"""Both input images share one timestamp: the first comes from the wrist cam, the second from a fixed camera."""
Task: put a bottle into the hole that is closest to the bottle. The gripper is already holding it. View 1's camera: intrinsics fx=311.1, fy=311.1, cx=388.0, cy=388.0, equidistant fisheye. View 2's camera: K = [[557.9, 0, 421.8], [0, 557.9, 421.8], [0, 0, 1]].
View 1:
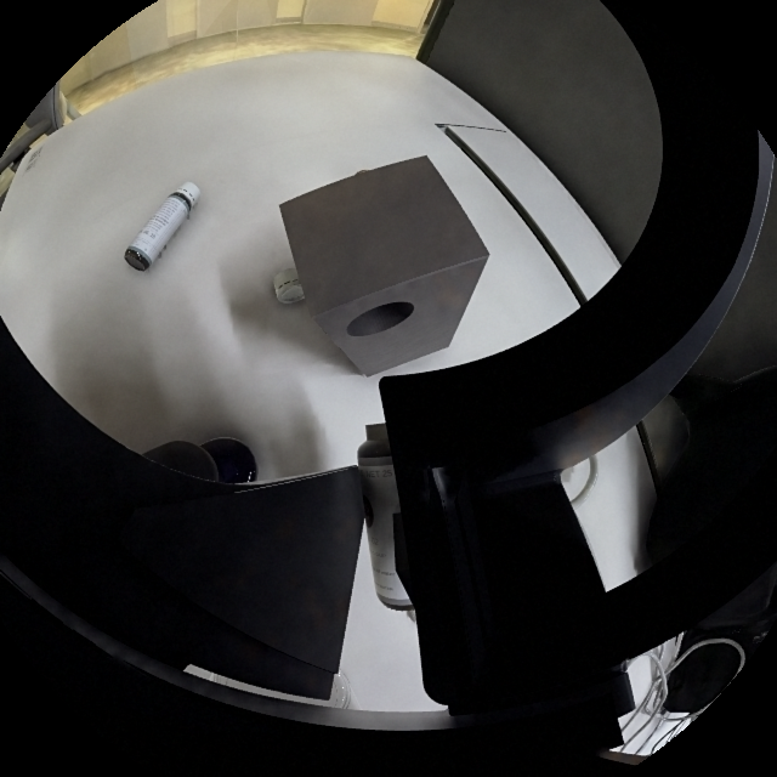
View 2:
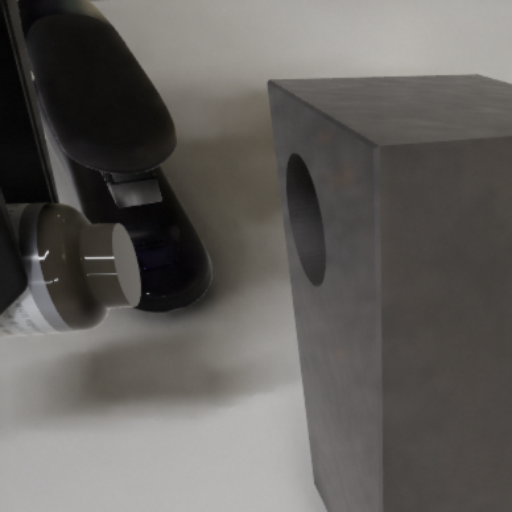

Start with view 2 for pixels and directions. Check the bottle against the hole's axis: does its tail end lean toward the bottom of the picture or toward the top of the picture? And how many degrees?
up, 4 degrees
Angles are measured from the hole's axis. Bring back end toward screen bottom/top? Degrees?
Toward screen bottom, 4°
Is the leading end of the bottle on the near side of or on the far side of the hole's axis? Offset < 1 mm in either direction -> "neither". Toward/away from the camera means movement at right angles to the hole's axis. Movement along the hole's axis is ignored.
far side
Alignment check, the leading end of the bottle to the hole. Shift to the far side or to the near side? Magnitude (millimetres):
near side, 12.6 mm
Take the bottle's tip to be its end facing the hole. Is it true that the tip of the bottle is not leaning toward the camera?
No
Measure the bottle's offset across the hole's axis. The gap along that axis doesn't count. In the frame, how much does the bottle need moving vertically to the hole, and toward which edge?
3.7 mm, toward the top edge
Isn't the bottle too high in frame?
No
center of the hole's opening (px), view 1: [380, 320]
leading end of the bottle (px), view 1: [387, 422]
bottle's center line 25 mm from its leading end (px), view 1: [395, 491]
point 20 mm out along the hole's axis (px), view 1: [400, 372]
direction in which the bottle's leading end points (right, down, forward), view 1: [-0.11, -0.99, 0.11]
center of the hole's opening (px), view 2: [304, 222]
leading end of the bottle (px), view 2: [127, 265]
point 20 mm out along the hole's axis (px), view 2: [200, 235]
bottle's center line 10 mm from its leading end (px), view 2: [72, 268]
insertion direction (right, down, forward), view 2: [0.90, -0.25, 0.37]
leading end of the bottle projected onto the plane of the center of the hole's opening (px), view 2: [294, 243]
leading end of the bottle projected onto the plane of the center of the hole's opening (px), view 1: [356, 337]
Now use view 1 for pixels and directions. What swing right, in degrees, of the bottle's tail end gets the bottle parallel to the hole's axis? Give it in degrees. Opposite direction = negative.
14
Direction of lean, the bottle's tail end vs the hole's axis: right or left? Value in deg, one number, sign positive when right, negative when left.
-14
